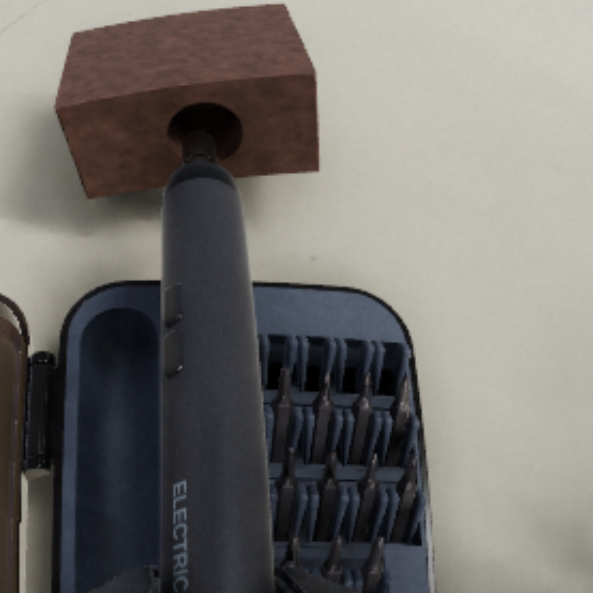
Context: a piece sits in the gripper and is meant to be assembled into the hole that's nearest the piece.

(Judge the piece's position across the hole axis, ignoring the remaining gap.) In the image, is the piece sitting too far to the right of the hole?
No
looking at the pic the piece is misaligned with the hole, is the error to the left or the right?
to the left
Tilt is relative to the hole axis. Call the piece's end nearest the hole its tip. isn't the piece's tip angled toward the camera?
yes
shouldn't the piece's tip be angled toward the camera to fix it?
no
